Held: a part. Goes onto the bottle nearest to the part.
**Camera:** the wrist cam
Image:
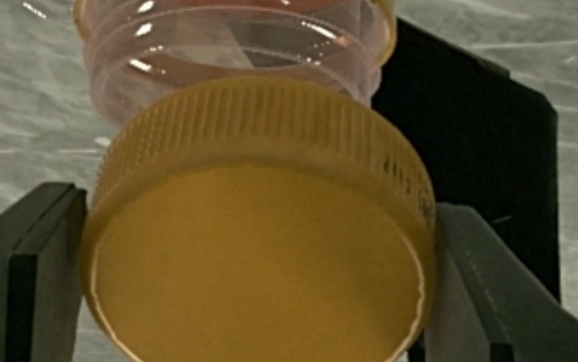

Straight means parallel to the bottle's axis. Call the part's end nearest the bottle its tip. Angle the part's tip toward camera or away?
toward
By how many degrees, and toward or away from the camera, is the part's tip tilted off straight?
29 degrees, away from the camera.
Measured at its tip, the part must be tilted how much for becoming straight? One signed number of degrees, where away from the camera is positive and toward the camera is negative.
-29°
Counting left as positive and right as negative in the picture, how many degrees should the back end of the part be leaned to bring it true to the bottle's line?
-2°
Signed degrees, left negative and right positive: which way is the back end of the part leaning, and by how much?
-2°
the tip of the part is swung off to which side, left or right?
right
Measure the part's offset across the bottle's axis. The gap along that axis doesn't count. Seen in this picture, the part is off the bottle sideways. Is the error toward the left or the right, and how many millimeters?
Toward the right, 5.0 mm
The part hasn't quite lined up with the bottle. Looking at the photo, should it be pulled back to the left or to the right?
It should be pulled back to the left.
